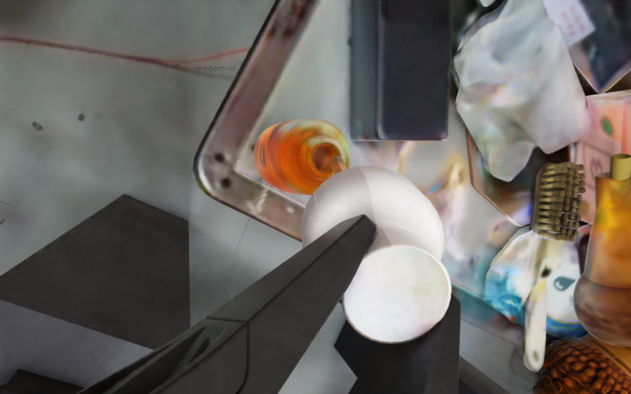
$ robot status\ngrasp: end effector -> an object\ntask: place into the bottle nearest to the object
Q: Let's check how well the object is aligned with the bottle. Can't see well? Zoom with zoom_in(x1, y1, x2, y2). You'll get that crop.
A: zoom_in(270, 120, 370, 220)
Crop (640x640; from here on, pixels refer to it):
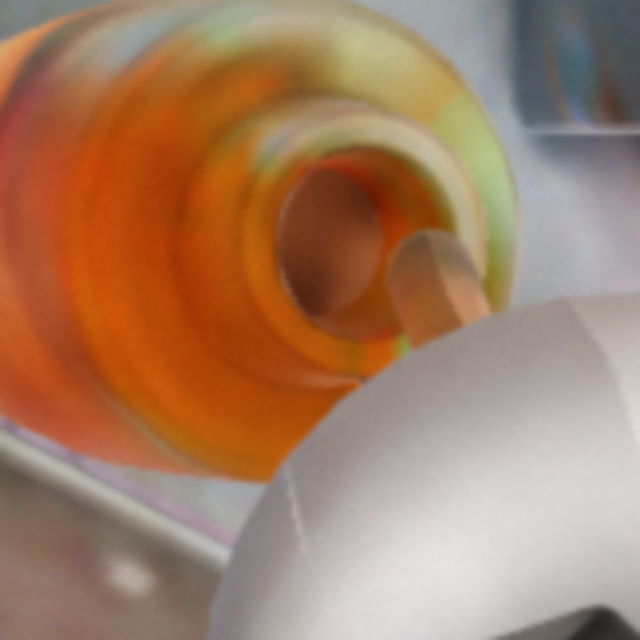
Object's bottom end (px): (429, 271)
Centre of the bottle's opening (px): (367, 244)
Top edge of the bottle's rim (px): (373, 148)
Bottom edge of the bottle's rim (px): (362, 339)
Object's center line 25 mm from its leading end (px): (463, 343)
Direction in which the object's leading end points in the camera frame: [-0.05, -0.27, 0.96]
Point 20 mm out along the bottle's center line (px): (454, 248)
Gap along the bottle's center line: 7 mm
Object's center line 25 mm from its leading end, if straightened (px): (551, 280)
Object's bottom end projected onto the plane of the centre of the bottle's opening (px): (399, 269)
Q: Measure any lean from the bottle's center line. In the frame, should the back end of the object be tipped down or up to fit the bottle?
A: up
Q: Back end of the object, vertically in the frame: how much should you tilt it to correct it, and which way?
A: 10°, up
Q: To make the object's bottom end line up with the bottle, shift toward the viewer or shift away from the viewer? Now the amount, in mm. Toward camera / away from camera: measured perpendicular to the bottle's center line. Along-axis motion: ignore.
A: 3 mm toward
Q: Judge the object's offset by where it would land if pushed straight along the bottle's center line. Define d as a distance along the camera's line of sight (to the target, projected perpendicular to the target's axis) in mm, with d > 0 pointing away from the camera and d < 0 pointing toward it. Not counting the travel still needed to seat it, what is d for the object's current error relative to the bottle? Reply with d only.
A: 3
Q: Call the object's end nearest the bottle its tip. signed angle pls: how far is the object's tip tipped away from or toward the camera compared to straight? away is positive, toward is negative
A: +13°
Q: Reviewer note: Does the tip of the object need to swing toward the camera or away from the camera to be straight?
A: The tip needs to swing 13° toward the camera.
